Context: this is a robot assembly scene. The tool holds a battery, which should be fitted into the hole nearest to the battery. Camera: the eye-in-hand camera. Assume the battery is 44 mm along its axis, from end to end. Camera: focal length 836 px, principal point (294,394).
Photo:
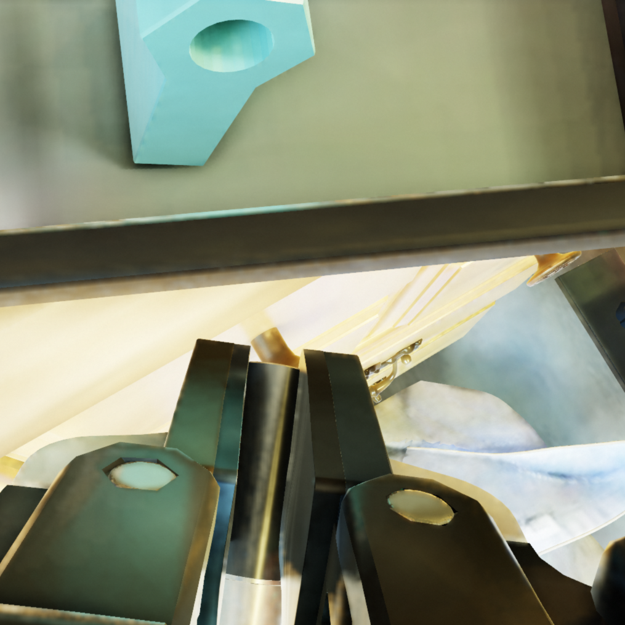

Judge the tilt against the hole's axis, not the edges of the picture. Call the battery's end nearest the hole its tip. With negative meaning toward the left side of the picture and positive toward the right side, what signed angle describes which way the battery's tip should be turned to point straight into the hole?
-15°

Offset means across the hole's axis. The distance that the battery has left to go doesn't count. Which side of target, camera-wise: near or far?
Near.

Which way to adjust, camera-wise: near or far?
Far.
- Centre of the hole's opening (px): (231,47)
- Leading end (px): (274,368)
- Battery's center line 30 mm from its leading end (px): (242,607)
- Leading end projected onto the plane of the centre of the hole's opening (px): (230,31)
